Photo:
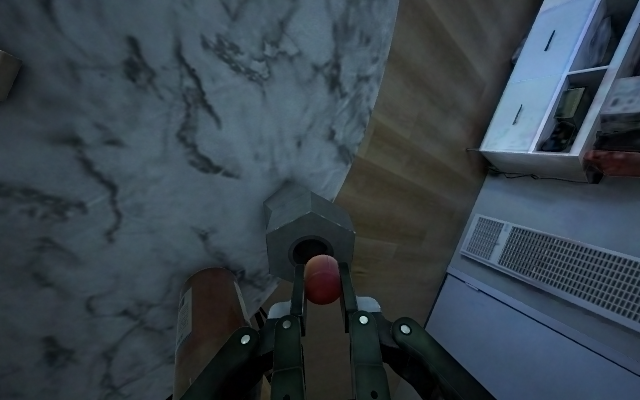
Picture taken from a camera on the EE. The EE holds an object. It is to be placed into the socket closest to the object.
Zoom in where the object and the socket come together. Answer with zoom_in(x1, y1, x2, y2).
zoom_in(280, 230, 380, 330)
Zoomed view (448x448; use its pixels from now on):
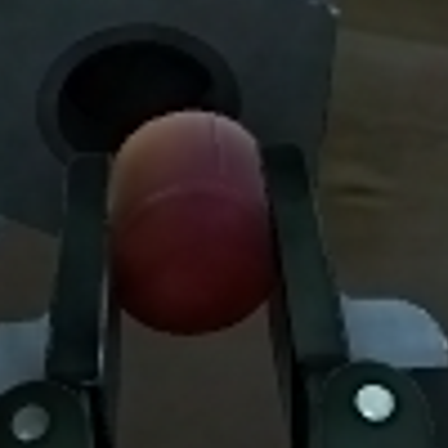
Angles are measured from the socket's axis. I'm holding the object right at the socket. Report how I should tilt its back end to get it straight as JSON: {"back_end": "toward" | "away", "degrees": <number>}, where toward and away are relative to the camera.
{"back_end": "away", "degrees": 9}
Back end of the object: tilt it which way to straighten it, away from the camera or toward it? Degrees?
Away from the camera, 9°
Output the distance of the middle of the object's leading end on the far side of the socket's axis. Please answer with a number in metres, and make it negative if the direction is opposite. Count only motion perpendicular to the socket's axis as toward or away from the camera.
-0.001
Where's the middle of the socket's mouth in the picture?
(138, 109)
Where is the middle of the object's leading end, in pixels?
(188, 181)
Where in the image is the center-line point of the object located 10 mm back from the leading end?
(192, 222)
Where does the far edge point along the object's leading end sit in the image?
(192, 249)
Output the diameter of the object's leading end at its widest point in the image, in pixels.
160
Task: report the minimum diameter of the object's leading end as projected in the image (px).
138
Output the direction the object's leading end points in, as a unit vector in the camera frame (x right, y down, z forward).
[-0.05, -0.28, 0.96]
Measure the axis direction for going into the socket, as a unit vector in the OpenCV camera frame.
[-0.06, -0.42, 0.90]
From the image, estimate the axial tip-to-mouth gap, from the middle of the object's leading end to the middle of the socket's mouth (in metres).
0.019
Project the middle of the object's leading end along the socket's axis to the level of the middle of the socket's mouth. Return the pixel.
(181, 104)
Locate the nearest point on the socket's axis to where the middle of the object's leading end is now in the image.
(141, 188)
